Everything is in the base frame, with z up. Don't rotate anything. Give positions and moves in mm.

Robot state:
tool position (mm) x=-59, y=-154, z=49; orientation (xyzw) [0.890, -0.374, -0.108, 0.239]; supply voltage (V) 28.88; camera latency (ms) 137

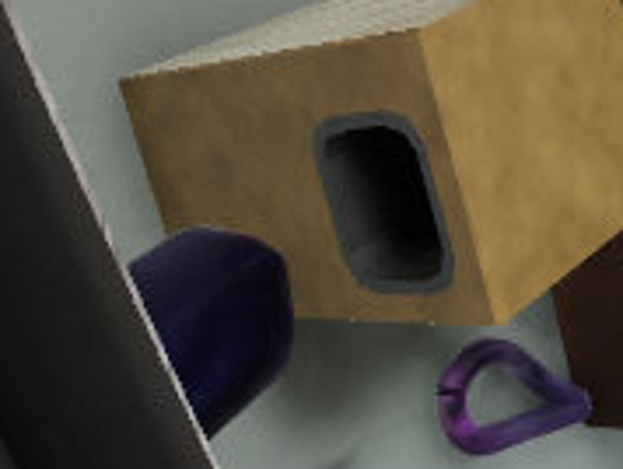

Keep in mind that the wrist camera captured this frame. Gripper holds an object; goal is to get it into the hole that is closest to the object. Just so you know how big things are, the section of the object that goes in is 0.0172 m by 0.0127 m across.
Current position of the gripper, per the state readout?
x=-59, y=-154, z=49
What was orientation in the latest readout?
[0.890, -0.374, -0.108, 0.239]
